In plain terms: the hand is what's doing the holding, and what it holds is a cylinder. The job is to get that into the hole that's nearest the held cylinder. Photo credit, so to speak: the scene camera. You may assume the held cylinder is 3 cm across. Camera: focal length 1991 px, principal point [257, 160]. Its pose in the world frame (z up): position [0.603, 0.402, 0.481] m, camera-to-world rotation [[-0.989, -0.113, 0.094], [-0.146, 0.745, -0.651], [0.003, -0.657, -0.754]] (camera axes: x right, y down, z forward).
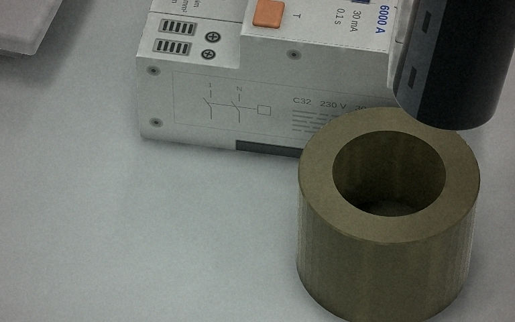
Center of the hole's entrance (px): [389, 172]
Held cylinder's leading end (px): [444, 98]
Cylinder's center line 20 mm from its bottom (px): [459, 42]
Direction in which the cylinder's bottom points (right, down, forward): [-0.15, 0.75, 0.65]
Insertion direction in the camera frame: [0.00, 0.66, 0.75]
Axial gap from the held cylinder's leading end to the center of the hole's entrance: 30.2 mm
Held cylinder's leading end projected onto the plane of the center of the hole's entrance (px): [436, 168]
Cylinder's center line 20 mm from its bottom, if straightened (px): [449, 48]
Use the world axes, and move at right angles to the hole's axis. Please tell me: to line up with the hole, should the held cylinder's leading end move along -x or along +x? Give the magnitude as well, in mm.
13.6 mm +x
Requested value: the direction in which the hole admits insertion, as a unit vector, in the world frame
[0.00, 0.00, -1.00]
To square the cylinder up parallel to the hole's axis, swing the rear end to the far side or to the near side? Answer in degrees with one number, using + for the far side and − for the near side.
-8.8
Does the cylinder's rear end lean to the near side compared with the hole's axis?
No
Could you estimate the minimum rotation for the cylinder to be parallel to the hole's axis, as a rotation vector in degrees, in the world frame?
[-9, 7, 0]
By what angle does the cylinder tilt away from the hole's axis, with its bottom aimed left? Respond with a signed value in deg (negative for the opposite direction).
7.3
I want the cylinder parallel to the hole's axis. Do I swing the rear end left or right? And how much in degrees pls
7.3 degrees left
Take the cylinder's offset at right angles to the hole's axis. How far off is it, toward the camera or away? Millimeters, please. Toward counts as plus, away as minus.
-3.4 mm
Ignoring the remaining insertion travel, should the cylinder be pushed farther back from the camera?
No.
